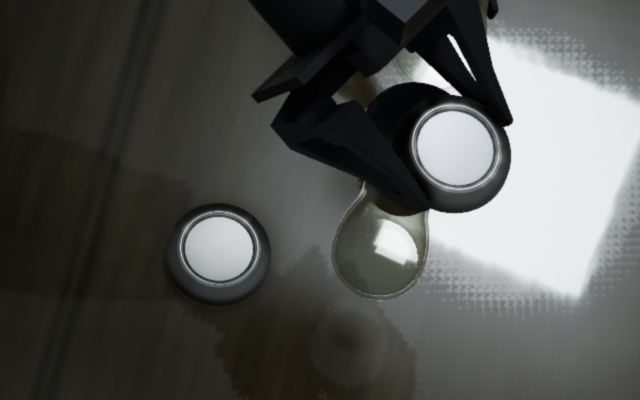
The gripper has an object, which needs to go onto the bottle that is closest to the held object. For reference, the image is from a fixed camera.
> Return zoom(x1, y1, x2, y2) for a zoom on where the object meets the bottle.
zoom(320, 20, 610, 310)
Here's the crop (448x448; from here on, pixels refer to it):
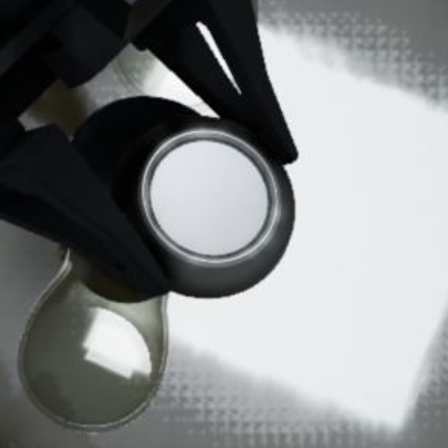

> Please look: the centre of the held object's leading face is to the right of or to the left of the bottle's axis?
right

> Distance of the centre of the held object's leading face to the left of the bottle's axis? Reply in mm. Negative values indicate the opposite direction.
-20

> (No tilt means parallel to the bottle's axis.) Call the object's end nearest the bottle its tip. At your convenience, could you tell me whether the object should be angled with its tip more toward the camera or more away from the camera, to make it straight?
Toward

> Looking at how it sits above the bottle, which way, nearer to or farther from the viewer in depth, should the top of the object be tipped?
Away from the viewer

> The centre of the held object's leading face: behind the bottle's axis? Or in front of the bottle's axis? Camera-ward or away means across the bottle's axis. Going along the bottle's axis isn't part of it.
in front

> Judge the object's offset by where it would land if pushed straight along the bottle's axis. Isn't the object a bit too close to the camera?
Yes

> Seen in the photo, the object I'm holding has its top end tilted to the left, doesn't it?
No

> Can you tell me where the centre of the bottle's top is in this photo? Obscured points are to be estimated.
(149, 174)

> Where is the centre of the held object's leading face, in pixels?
(200, 209)

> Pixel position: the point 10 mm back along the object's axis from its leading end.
(207, 199)

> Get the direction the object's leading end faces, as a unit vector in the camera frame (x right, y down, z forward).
[-0.18, 0.29, 0.94]

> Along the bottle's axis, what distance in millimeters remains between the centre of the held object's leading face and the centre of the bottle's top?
6 mm

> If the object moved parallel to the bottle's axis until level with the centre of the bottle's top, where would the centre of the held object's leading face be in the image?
(198, 215)
